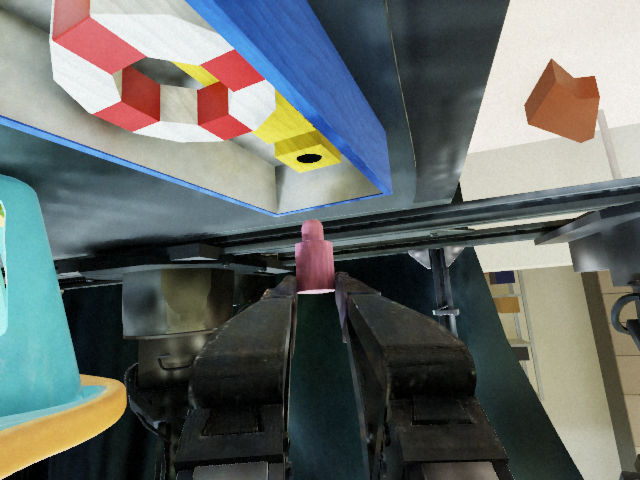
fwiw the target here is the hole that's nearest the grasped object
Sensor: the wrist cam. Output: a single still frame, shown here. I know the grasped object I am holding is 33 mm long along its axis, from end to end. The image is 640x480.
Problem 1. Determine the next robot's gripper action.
Swing the grasped object's back end 4.4° further from the camera, pivoting on its leading end. Shift the grasped object 0.9 mm to the right and 15.1 mm nearer to the camera. Then push it straight in.
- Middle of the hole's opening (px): [309, 160]
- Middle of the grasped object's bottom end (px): [311, 221]
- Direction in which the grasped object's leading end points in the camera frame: [-0.07, -0.97, 0.25]
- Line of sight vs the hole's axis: 66.7°
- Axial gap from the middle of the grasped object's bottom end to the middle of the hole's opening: 24.4 mm
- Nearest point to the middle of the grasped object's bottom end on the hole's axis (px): [313, 213]
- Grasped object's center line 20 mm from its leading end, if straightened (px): [314, 263]
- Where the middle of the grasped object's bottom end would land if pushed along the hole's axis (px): [308, 173]
